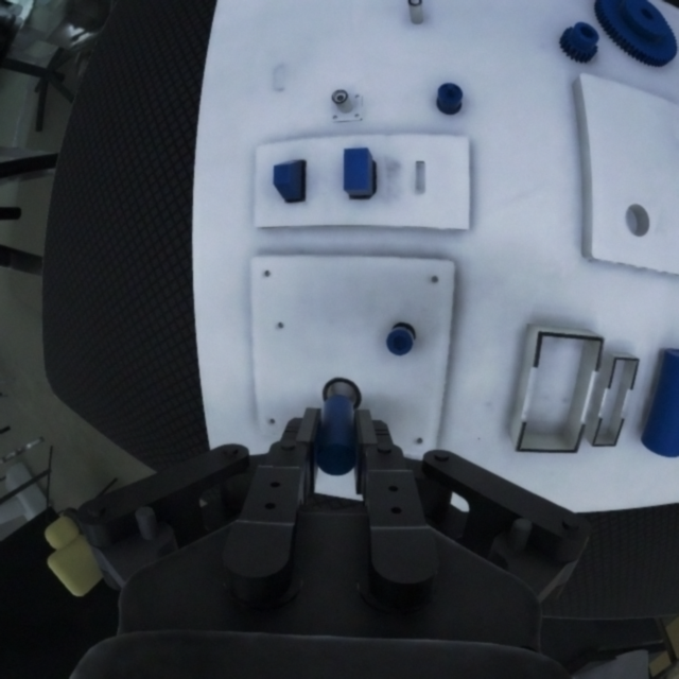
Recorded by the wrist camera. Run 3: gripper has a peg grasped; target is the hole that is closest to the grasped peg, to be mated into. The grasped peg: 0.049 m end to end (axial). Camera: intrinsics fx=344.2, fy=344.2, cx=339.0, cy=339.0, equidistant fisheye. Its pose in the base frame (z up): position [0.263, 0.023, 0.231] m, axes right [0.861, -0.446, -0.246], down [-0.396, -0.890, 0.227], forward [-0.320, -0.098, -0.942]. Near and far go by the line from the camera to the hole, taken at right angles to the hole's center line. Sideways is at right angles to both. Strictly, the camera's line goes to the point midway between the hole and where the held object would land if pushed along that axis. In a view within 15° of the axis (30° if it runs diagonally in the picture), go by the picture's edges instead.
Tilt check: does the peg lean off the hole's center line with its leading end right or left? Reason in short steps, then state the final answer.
Leading end at (338, 407)
30 mm back along its center line: (337, 436)
If it were straight, that would be at (321, 435)
The difference has a component of 14.2 px right
At about 2.26 px/mm, that's 14.2 / 2.26 = 6.3 mm
Its back end leans asin(6.3 / 30) = 12° that way, so its leading end points left
So: left
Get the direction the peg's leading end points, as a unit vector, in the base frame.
[-0.20, 0.12, -0.97]
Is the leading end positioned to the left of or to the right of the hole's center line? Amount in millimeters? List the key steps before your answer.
Leading end at (338, 407), hole at (341, 396)
Gap along the axis ≈ 15.3 mm
Pushed straight in, it lands at (345, 396)
Its miss has a component of 3.2 px right
Scale that way ≈ 1.78 px/mm
Offset = 3.2 / 1.78 = 1.8 mm
So: 1.8 mm right
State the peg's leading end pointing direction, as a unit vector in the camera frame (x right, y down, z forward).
[0.01, -0.25, 0.97]
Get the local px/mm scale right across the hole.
1.8
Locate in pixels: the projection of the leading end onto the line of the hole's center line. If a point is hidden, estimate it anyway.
(334, 407)
